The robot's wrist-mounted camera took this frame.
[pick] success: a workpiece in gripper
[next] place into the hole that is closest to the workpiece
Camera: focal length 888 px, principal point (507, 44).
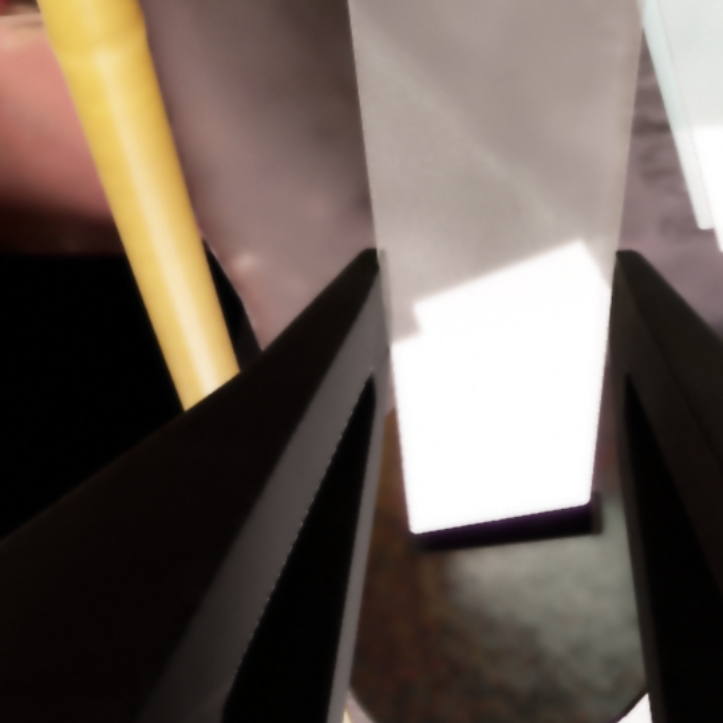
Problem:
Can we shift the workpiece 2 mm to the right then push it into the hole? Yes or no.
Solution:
No. That move goes the wrong way. Swing the workpiece's rear end 17 degrees to the left and 5 degrees toward the bottom of the picture, pivoting on its leading end. Turn it 11 degrees clockwise, as seen from its rear end. Shift the workpiece 2 mm to the left. Then slide it straight in.
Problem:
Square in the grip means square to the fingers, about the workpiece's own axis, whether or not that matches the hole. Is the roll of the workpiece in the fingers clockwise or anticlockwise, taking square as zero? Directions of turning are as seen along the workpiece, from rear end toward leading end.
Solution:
Anticlockwise
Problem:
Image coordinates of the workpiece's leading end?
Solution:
(499, 504)
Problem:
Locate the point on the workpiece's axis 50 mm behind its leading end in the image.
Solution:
(498, 303)
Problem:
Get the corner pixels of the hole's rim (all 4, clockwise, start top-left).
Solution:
(419, 515), (590, 493), (592, 533), (416, 553)
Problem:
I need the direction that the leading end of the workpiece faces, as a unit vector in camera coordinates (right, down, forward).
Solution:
[-0.01, 0.82, 0.58]
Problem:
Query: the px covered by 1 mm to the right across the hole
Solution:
5.8
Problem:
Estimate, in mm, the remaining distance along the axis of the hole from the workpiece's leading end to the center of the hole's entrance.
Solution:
7 mm
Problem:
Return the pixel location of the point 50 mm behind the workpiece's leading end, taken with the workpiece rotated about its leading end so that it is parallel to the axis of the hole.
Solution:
(381, 342)
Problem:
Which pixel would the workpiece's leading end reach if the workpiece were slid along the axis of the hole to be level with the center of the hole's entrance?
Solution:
(511, 521)
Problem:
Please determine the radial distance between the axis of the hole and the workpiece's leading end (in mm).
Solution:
2 mm
